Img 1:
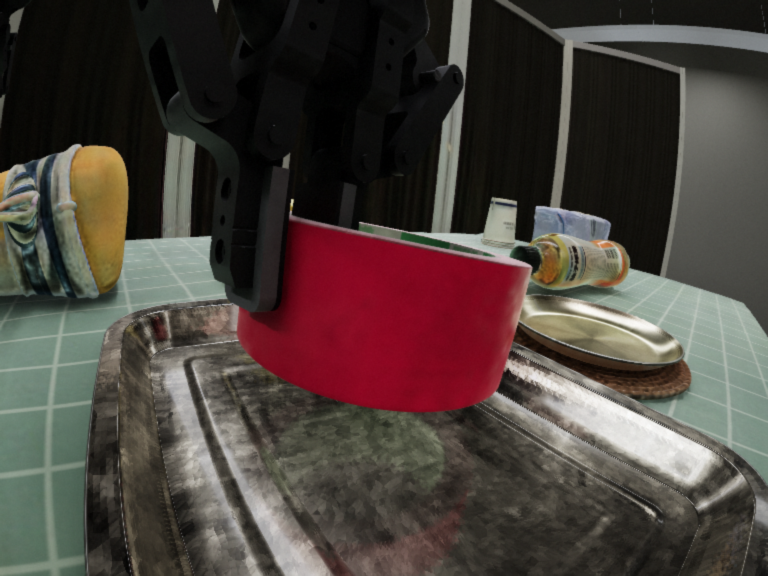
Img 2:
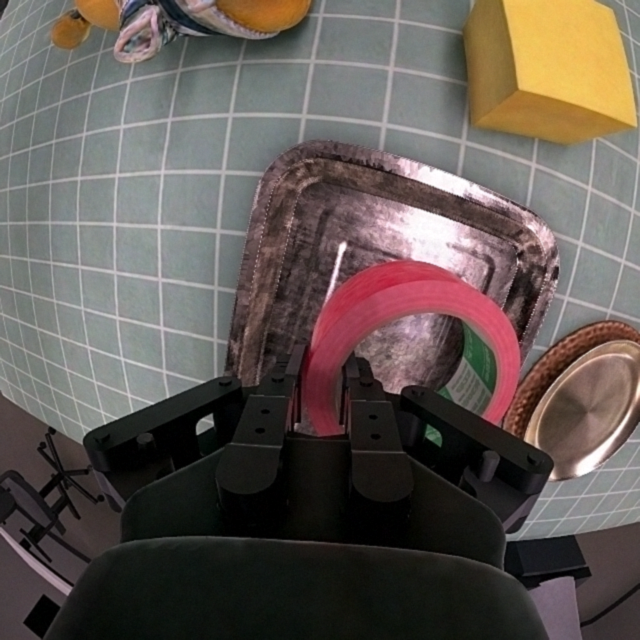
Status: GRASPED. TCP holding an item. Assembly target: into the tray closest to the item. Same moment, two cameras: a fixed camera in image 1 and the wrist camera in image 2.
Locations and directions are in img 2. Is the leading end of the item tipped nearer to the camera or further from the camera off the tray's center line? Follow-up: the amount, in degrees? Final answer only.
Nearer, 2°

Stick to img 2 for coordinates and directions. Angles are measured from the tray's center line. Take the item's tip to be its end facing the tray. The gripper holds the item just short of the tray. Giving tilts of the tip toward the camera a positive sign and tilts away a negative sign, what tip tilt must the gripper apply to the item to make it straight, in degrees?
-2°

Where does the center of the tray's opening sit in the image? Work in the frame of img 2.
[369, 378]

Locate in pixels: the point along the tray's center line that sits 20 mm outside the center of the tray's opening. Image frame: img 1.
[393, 355]

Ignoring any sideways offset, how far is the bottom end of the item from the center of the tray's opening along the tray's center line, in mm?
10.9 mm

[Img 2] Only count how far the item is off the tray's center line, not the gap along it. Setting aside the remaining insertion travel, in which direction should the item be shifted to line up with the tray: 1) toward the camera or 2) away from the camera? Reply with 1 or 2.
2

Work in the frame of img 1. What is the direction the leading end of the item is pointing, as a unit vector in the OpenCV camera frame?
[-0.20, 0.96, 0.19]

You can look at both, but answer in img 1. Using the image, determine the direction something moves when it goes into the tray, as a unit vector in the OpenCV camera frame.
[-0.11, 0.96, 0.26]

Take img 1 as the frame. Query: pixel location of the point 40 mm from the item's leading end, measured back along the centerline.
[391, 241]

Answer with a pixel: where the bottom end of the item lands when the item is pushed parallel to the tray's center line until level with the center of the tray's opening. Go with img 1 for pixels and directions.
[367, 368]

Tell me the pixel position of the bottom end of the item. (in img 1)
[370, 343]

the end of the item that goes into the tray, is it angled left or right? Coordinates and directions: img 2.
left

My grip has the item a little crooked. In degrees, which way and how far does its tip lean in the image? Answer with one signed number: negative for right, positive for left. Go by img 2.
6°

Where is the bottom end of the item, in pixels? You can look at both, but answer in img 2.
[402, 351]

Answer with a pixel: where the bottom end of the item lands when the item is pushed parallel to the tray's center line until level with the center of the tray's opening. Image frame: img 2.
[400, 343]

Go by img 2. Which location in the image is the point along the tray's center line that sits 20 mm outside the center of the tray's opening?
[368, 395]

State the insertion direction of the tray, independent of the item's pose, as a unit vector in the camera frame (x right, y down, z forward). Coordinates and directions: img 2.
[0.15, -0.33, 0.93]

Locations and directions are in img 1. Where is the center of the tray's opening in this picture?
[386, 409]

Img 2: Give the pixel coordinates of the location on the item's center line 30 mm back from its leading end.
[413, 379]

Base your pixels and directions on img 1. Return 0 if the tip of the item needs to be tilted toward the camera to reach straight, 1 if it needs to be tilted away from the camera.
1

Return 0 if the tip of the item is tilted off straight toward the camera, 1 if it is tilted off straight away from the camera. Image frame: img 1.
0
